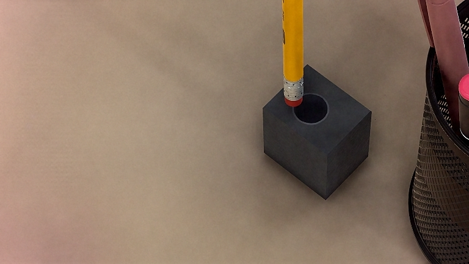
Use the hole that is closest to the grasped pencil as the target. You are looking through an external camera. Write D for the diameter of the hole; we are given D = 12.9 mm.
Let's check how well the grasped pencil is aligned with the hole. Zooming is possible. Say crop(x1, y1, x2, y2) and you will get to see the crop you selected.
crop(230, 50, 330, 150)
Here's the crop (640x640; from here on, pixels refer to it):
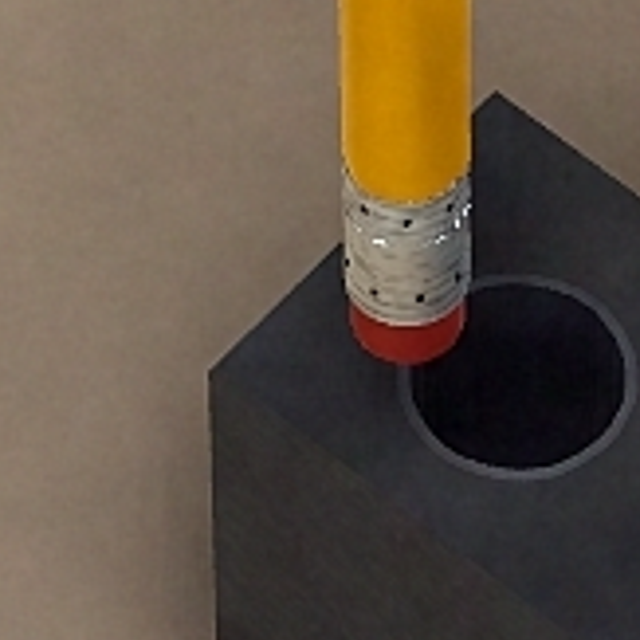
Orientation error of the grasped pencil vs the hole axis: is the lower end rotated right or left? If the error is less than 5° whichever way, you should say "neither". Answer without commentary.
neither
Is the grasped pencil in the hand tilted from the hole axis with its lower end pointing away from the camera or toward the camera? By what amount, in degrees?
Toward, 5°
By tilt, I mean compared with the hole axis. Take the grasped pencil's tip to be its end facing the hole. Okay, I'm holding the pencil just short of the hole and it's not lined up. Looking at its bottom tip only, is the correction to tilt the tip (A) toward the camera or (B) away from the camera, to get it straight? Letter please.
B
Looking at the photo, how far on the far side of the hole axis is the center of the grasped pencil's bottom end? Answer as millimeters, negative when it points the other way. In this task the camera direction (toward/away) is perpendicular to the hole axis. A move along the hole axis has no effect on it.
0.8
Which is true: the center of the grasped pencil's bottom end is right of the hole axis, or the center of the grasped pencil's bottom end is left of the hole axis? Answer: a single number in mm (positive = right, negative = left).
-6.5
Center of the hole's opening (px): [517, 376]
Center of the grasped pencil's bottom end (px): [407, 322]
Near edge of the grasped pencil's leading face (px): [407, 368]
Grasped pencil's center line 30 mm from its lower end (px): [404, 12]
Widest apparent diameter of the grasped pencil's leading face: 113 px
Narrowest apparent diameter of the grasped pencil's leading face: 91 px
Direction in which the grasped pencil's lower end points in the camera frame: [0.04, 0.57, 0.82]
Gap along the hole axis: 4.7 mm
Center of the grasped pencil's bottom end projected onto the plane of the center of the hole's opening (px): [407, 363]
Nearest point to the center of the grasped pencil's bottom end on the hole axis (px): [518, 335]
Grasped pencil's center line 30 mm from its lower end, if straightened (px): [408, 50]
